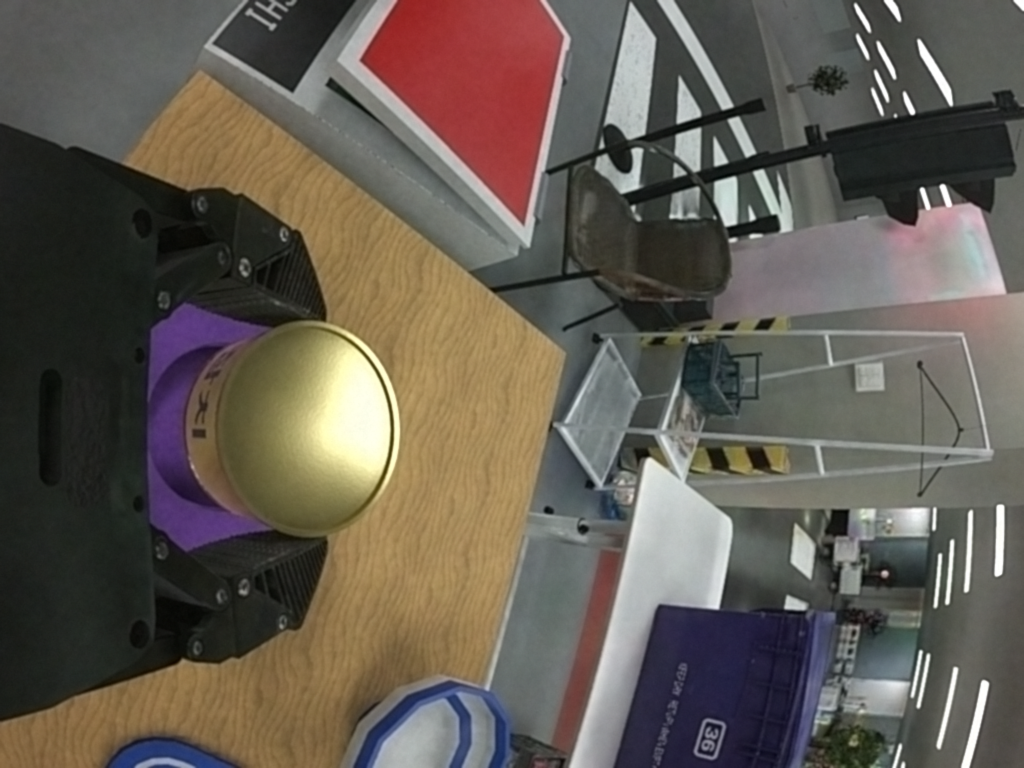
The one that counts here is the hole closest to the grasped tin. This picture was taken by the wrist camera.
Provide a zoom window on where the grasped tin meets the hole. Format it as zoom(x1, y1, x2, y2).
zoom(50, 270, 370, 590)
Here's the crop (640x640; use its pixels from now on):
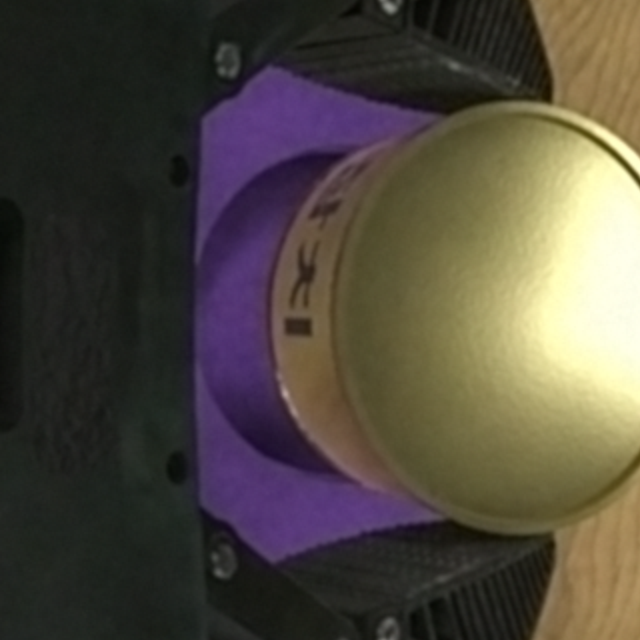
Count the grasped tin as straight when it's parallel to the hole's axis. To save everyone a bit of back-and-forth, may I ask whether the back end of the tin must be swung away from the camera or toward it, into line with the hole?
Toward
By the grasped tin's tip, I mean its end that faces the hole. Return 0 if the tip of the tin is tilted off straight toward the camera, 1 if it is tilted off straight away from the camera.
0
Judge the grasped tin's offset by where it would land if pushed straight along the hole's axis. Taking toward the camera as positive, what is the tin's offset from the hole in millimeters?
-9 mm
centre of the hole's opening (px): (352,314)
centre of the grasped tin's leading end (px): (435,317)
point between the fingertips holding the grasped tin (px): (540,317)
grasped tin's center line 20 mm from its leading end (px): (481,317)
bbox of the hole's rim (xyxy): [190, 145, 500, 483]
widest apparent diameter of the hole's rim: 339 px
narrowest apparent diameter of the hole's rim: 308 px
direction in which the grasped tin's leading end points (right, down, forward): [-0.81, 0.07, 0.59]
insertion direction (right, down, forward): [-0.74, 0.06, 0.67]
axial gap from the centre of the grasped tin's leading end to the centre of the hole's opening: 34 mm
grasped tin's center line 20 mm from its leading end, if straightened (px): (471,318)
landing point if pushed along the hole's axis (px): (386,315)
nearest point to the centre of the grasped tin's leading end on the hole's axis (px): (396,316)
